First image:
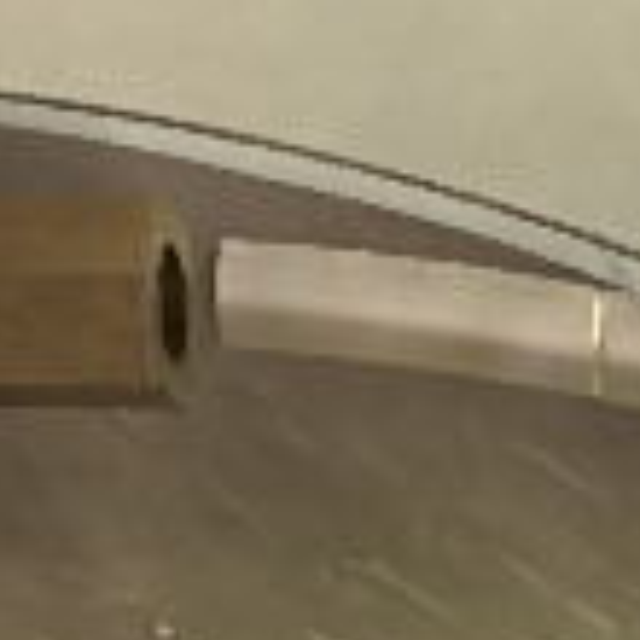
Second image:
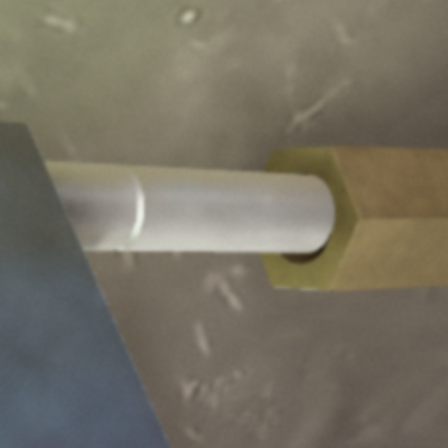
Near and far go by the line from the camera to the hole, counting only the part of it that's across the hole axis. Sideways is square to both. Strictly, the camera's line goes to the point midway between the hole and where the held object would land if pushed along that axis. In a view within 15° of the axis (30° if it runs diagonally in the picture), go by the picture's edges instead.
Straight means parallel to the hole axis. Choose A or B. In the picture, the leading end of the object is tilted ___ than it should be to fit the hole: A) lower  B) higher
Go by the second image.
A
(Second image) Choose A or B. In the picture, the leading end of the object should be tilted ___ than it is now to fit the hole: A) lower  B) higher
B
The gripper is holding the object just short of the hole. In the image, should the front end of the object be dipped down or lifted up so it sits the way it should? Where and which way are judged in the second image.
up
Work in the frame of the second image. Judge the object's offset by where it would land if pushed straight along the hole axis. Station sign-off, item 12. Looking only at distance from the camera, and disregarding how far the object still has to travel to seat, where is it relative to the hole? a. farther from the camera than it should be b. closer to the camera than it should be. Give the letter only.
b
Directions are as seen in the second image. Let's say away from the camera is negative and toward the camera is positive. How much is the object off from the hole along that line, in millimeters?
+6.3 mm
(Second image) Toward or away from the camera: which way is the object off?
Toward the camera
